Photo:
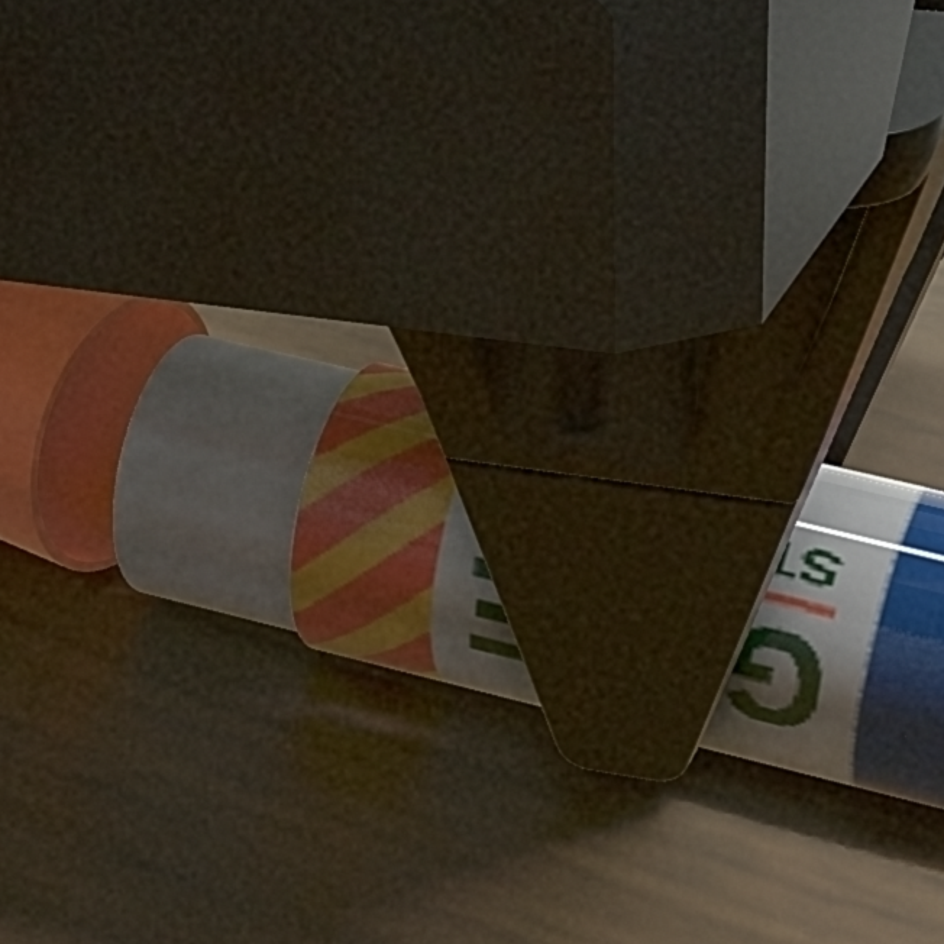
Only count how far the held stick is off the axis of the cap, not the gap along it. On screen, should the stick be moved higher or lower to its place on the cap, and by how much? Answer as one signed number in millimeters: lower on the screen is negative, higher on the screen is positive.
+1.1 mm

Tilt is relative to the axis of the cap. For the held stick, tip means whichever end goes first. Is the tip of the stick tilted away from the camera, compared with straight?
No

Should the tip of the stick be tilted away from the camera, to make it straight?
Yes

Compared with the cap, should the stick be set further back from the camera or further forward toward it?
Further forward

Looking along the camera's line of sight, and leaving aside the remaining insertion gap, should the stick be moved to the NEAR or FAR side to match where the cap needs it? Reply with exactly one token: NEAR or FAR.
NEAR

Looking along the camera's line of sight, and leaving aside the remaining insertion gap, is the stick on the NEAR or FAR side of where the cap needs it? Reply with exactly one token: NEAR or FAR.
FAR

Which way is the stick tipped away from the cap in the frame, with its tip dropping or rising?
dropping

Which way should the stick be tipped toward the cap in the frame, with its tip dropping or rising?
rising
